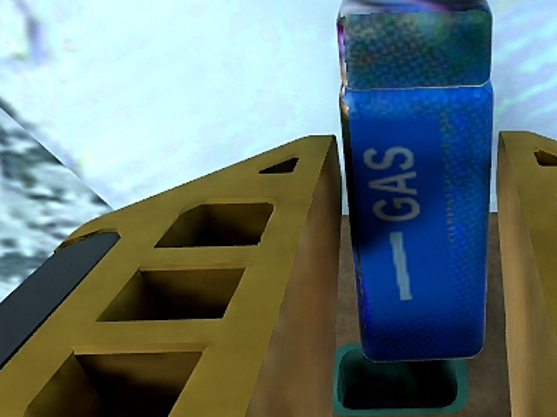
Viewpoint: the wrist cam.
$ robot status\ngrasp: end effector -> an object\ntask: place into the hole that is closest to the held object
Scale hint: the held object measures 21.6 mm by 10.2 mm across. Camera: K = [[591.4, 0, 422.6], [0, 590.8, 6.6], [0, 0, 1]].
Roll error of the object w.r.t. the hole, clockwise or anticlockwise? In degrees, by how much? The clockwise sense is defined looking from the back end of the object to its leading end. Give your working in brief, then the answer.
Across its leading end, its midline runs from (364, 343) to (480, 338)
Matched to the hole, that would run from (364, 342) to (480, 339)
So it's rolled about 1° anticlockwise
Answer: anticlockwise, 1°
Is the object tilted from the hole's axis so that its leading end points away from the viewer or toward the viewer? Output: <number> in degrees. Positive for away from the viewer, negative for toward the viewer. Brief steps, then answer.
If it were straight, the object would be seen about 30° from end-on
It's seen about 36° from end-on
Its back end leans 36 - 30 = 6° away from the viewer, so its leading end points toward the viewer
Answer: -6
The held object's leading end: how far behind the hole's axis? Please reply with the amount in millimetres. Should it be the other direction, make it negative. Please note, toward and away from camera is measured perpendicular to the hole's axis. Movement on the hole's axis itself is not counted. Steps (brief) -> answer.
Leading end at (422, 341), hole at (397, 376)
Gap along the axis ≈ 11.8 mm
Pushed straight in, it lands at (422, 377)
Its miss has a component of 1.3 px toward the viewer
Scale that way ≈ 5.51 px/mm
Offset = 1.3 / 5.51 = 0.2 mm
Answer: -0.2
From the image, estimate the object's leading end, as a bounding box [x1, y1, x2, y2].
[363, 315, 483, 369]
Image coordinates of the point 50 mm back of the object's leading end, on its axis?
(416, 106)
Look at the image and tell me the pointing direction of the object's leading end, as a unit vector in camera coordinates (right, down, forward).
[0.02, 0.91, 0.41]
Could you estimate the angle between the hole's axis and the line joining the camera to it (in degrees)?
28°
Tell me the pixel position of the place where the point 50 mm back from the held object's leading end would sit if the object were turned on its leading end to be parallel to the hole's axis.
(422, 128)
